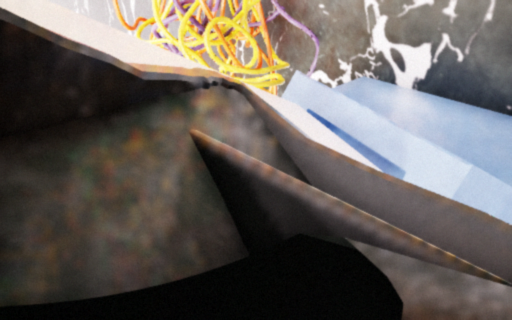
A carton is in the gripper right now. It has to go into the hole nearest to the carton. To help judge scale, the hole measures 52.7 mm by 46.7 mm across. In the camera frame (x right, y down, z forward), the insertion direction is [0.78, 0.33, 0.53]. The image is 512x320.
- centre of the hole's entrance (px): (311, 201)
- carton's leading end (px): (301, 199)
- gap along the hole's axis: 4 mm
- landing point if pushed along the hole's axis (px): (310, 202)
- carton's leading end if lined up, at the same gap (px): (302, 198)

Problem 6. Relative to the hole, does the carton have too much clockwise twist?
Yes.

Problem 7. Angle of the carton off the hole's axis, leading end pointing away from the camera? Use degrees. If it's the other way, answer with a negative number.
-0.3

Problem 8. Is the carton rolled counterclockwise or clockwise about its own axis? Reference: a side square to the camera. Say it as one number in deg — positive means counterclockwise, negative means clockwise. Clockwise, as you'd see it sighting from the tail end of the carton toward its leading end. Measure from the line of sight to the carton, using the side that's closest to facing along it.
-20.9

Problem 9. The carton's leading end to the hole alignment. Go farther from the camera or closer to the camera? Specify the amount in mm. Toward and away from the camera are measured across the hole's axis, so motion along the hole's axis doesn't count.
0 mm

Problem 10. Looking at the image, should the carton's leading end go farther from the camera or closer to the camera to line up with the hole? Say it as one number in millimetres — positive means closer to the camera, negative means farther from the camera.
0
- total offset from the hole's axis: 0 mm
